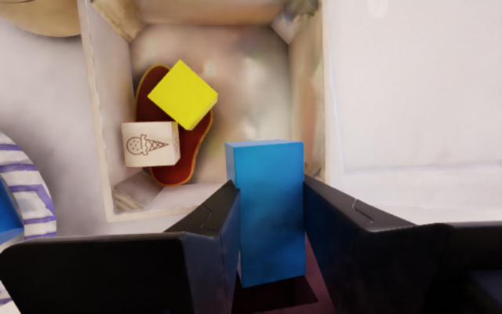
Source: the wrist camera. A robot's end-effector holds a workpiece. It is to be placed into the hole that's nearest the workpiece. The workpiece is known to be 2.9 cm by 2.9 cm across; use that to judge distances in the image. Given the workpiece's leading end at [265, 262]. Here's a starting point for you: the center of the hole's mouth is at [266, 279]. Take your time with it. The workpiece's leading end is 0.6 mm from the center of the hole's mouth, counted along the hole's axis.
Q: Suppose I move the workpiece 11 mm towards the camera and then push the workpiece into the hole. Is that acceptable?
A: Not yet. Twist the workpiece 7° clockwise, as seen from its back end. Then make that move, and slide it straight in.
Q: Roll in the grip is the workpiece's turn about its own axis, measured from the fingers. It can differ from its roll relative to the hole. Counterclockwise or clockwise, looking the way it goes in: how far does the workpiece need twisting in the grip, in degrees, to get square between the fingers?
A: clockwise, 12 degrees
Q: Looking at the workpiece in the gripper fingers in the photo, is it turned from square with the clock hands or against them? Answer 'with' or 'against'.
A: against
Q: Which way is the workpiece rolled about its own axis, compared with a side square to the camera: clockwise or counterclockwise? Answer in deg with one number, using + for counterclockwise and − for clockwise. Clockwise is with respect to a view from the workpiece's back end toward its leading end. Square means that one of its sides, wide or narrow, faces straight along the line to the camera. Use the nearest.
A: 16
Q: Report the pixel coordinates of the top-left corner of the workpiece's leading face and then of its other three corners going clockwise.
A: [231, 252], [282, 242], [306, 274], [242, 289]
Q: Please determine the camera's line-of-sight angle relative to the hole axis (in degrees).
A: 54
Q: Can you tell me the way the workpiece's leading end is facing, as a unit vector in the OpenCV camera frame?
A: [0.05, 0.99, 0.13]
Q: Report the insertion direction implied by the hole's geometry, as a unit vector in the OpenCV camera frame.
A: [0.07, 0.99, 0.13]
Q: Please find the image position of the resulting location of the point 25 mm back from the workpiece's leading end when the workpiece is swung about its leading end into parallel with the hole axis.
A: [262, 213]
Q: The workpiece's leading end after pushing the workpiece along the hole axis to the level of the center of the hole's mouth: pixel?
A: [265, 263]
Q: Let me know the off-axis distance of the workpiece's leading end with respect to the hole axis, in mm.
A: 11
